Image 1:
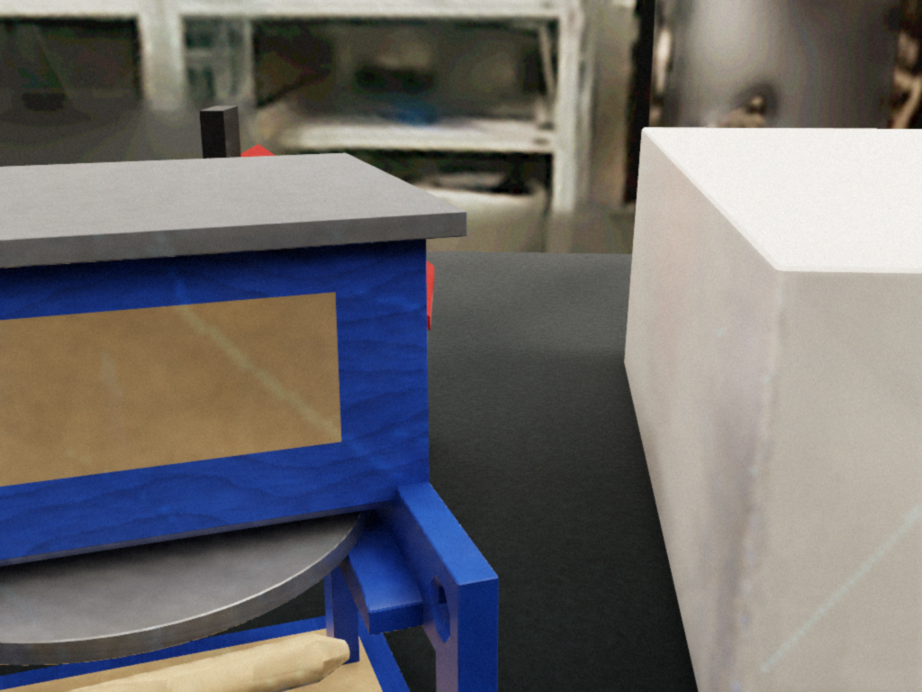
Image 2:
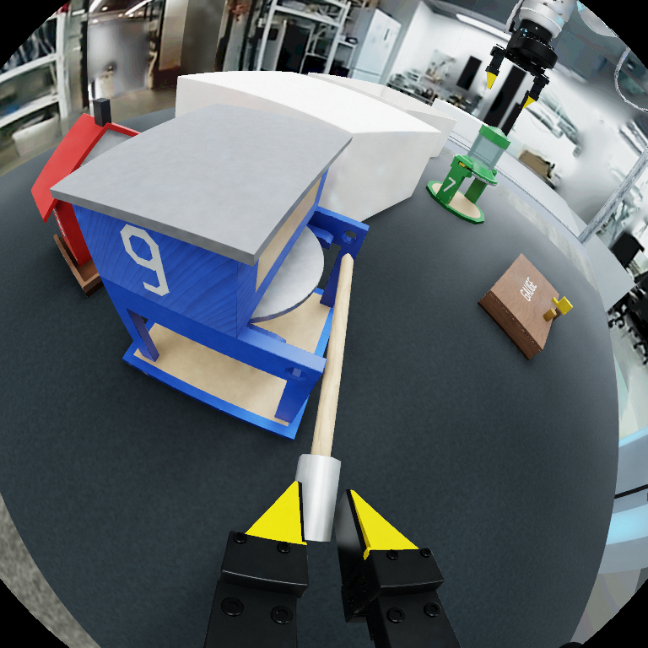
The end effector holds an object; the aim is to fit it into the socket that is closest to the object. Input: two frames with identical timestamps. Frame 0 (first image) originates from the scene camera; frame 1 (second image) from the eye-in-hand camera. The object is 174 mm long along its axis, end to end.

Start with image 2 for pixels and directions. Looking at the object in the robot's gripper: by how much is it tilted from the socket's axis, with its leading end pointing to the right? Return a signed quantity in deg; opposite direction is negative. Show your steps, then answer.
Leading end at (348, 255)
50 mm back along its center line: (341, 306)
If it were straight, that would be at (329, 305)
The difference has a component of 11.4 px to the right
At about 1.69 px/mm, that's 11.4 / 1.69 = 6.7 mm
Its tail end leans asin(6.7 / 50) = 8° that way, so its leading end points to the left
=> -8
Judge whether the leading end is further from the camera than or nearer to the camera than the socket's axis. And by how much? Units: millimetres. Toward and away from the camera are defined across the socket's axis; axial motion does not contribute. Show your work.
Image 2: leading end at (348, 255), socket at (349, 236)
Image 1: leading end at (347, 650), socket at (440, 609)
Let g be the gap along the axis, d the offset away from image 2's camera, and s the offset to the right in image 2
s ≈ 3.7 mm
In image 2 it looks 12.8 mm out along the axis: 0.58 g + 0.81 d - 0.01 s = 12.8
In image 1 it looks 17.9 mm out along the axis: 0.97 g + 0.13 d - 0.21 s = 17.9
Solving: g = 18.9 mm, d = 2.3 mm
=> further, 2.3 mm
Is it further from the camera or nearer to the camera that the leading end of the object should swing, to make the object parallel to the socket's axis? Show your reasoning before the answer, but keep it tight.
Leading end at (348, 255)
50 mm back along its center line: (341, 306)
If it were straight, that would be at (329, 305)
The difference has a component of 2.6 px nearer to the camera
At about 1.1 px/mm, that's 2.6 / 1.1 = 2.4 mm
Its tail end leans asin(2.4 / 50) = 3° that way, so its leading end points further from the camera
=> nearer
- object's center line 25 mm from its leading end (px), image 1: (208, 684)
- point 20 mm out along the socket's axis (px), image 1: (336, 629)
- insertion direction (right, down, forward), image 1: [0.95, -0.11, 0.31]
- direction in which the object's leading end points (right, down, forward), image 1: [0.89, -0.10, 0.44]
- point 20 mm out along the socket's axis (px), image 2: (343, 252)
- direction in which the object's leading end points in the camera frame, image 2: [0.14, -0.77, 0.62]
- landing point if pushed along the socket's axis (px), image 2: (353, 240)
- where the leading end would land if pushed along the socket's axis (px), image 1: (446, 629)
